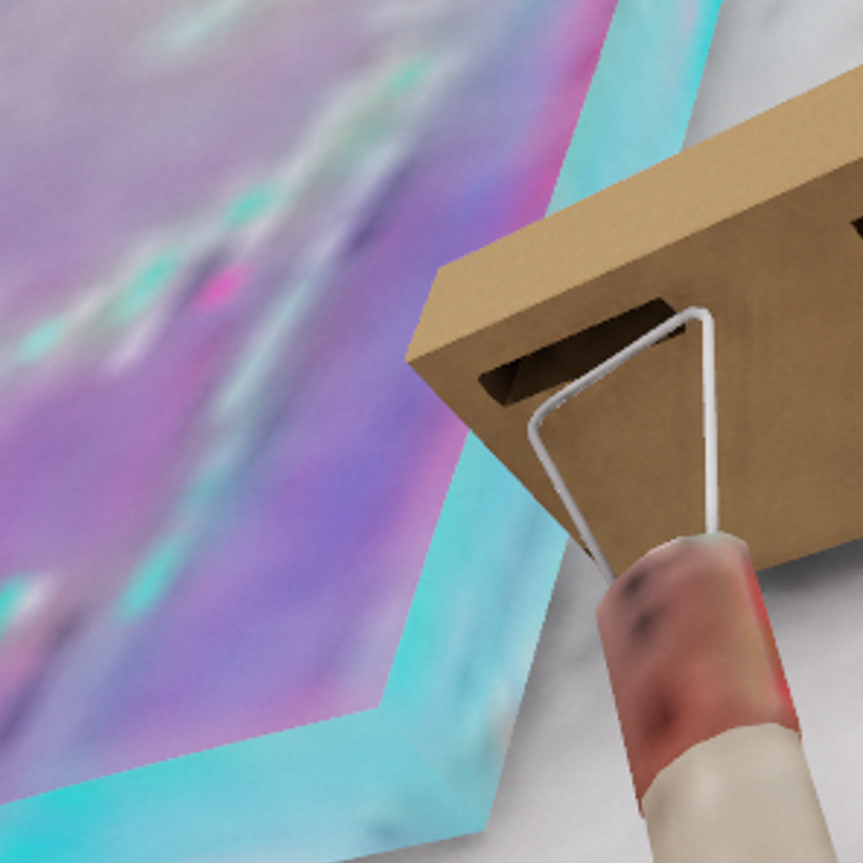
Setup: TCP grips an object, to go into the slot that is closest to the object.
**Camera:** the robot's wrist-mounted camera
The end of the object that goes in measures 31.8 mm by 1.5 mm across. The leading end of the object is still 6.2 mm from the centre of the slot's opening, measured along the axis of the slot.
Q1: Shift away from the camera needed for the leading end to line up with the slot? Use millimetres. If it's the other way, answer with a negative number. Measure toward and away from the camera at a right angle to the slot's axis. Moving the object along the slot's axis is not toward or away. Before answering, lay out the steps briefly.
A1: Leading end at (613, 358), slot at (578, 354)
Gap along the axis ≈ 6.2 mm
Pushed straight in, it lands at (623, 327)
Its miss has a component of 40.6 px toward the camera
Scale that way ≈ 4.88 px/mm
Offset = 40.6 / 4.88 = 8.3 mm
Final answer: 8.3
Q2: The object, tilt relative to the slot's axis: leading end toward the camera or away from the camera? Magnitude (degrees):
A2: Away, 17°
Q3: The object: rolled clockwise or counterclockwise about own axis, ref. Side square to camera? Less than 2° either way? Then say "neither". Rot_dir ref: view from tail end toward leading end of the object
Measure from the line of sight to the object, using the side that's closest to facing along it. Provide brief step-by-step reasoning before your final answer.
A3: Across its leading end, its midline runs from (536, 410) to (693, 304)
Square to the camera, that would run from (522, 385) to (705, 331)
So it's rolled about 20° counterclockwise
Final answer: Counterclockwise
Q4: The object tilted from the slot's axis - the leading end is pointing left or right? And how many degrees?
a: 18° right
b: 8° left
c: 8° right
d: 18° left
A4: d
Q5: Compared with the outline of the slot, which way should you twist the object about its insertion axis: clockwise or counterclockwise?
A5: Twist it counterclockwise.
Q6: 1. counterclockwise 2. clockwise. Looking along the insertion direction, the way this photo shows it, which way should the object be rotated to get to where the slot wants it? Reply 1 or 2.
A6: 1
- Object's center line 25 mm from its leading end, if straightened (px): (572, 486)
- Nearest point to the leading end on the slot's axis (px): (568, 384)
